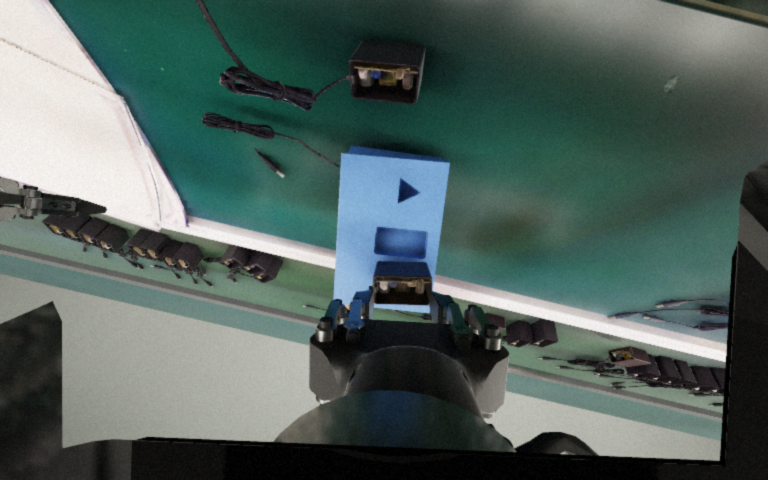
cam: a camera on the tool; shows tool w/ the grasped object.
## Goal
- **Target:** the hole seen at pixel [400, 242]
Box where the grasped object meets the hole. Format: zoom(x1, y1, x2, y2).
zoom(330, 170, 470, 310)
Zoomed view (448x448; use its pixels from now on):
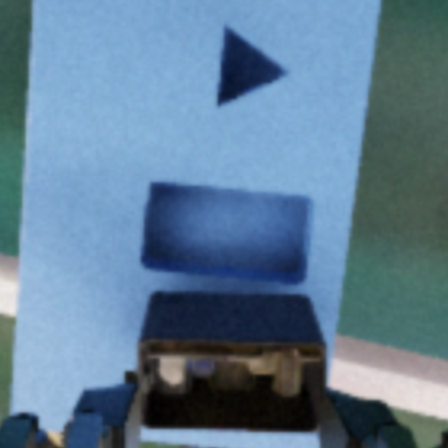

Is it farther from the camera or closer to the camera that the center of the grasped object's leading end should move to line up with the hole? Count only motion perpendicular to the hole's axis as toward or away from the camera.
Closer

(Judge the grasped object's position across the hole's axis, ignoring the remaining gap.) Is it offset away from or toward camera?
Away

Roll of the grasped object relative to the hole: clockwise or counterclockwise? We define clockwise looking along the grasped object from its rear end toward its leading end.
Counterclockwise

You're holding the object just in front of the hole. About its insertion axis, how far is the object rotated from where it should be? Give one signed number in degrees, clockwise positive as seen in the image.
-5°

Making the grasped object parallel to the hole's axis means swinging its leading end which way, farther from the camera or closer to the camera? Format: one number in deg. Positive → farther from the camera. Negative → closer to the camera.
+2

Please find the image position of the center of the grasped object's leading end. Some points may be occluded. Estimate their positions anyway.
[229, 332]

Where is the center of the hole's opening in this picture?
[226, 233]

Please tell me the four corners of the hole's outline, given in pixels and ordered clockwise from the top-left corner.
[147, 180], [316, 197], [304, 285], [140, 269]

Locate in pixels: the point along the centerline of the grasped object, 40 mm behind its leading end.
[231, 386]

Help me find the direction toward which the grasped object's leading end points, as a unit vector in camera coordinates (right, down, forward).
[0.05, -0.23, 0.97]

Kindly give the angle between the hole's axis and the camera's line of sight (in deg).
12 deg

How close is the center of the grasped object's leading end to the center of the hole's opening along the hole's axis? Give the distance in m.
Hard to tell when looking along the axis: probably 0.0000 to 0.0210 m. A look from the side would settle it.

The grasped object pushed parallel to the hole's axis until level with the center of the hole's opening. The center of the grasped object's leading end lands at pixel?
[228, 327]

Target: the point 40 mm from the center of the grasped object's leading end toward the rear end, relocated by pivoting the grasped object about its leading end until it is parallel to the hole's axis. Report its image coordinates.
[232, 381]
